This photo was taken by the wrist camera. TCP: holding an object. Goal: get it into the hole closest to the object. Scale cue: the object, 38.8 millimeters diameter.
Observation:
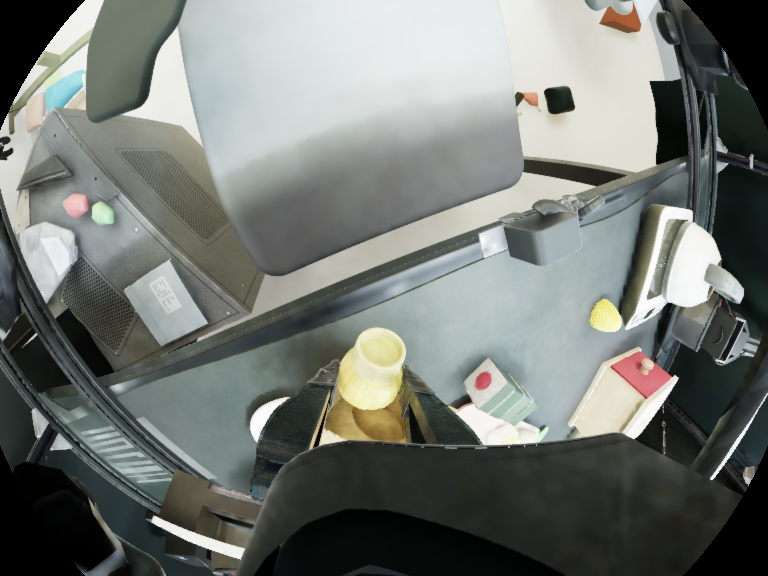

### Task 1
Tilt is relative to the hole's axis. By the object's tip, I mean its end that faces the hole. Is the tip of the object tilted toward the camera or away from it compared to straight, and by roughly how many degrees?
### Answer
Away from the camera, 9°

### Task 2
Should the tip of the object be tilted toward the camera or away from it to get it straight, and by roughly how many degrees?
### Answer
Toward the camera, 9°

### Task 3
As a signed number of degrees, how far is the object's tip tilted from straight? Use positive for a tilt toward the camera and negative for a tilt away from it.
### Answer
-9°

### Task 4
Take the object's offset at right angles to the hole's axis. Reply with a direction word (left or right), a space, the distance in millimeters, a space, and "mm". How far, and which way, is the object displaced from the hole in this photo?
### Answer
left 18 mm

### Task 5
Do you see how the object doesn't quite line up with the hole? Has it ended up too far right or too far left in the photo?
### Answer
It's ended up too far left.

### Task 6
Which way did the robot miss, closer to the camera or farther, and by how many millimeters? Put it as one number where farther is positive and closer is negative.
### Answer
+8 mm

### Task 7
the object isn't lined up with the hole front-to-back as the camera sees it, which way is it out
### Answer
back, away from the camera

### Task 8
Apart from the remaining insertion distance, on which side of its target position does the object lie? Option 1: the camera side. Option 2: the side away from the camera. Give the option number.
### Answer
2
